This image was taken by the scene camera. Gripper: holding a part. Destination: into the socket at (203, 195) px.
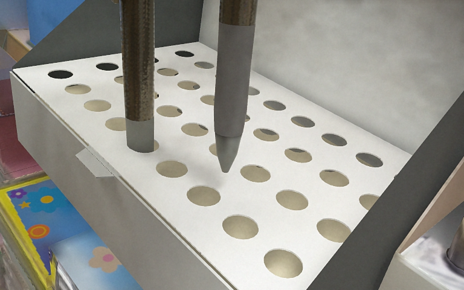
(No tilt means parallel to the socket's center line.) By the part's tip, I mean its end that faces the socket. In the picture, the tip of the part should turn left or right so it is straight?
left

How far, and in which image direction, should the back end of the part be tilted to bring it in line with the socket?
4° to the right

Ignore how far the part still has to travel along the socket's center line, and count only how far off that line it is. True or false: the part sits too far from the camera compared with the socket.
True

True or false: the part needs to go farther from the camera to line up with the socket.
False

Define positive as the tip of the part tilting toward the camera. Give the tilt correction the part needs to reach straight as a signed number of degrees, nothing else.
-6

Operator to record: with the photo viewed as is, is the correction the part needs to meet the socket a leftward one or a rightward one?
Leftward

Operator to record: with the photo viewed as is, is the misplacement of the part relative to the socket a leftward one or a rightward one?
Rightward

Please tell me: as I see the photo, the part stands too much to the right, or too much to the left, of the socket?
Too much to the right
